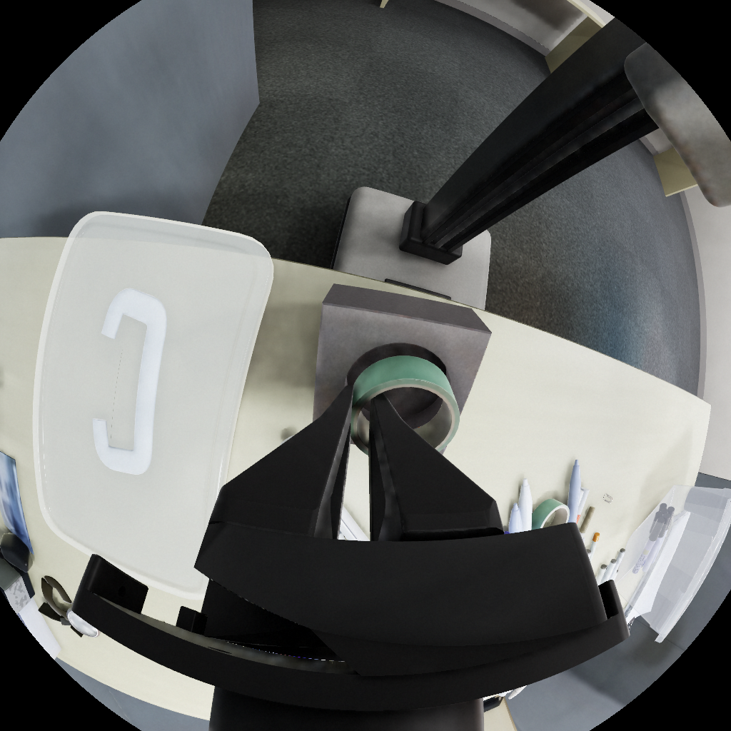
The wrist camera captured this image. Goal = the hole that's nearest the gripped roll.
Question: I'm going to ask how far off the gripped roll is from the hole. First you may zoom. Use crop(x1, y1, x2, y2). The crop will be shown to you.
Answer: crop(300, 270, 500, 470)
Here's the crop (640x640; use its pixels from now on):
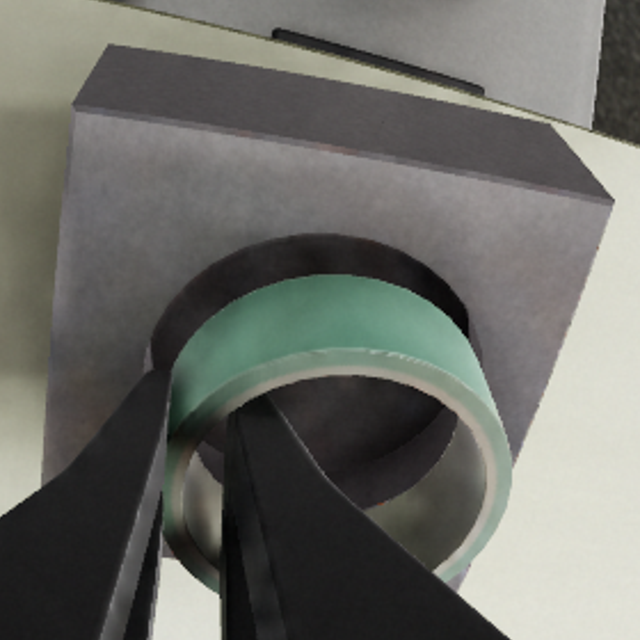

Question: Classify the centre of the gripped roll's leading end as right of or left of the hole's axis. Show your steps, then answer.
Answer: Leading end at [324, 416], hole at [314, 389]
Gap along the axis ≈ 3.2 mm
Pushed straight in, it lands at [323, 403]
Its miss has a component of 7.8 px right
Scale that way ≈ 7.42 px/mm
Offset = 7.8 / 7.42 = 1.1 mm
Answer: right

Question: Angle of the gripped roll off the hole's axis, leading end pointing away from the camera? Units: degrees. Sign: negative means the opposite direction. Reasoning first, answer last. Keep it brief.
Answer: Leading end at [324, 416]
10 mm back along its center line: [330, 464]
If it were straight, that would be at [329, 464]
The difference has a component of 0.7 px away from the camera
At about 6.23 px/mm, that's 0.7 / 6.23 = 0.1 mm
Its rear end leans asin(0.1 / 10) = 1° that way, so its leading end points towards the camera
Answer: -1

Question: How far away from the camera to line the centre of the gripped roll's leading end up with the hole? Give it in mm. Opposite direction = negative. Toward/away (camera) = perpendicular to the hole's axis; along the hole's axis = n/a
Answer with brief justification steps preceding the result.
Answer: Leading end at [324, 416], hole at [314, 389]
Gap along the axis ≈ 3.2 mm
Pushed straight in, it lands at [323, 403]
Its miss has a component of 14.2 px away from the camera
Scale that way ≈ 6.07 px/mm
Offset = 14.2 / 6.07 = 2.3 mm
Answer: -2.3

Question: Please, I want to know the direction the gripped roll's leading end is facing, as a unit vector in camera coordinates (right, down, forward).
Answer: [0.02, -0.50, 0.87]
